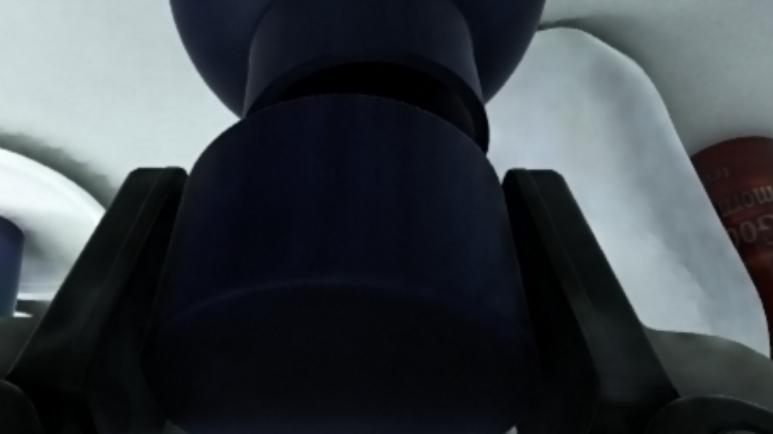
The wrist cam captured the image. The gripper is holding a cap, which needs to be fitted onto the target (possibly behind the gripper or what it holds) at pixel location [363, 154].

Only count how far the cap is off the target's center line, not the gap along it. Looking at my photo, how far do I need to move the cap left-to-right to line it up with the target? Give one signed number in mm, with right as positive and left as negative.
+3 mm
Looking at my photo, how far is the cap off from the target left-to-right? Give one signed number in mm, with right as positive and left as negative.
-3 mm
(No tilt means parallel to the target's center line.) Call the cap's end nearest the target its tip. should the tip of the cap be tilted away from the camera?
no
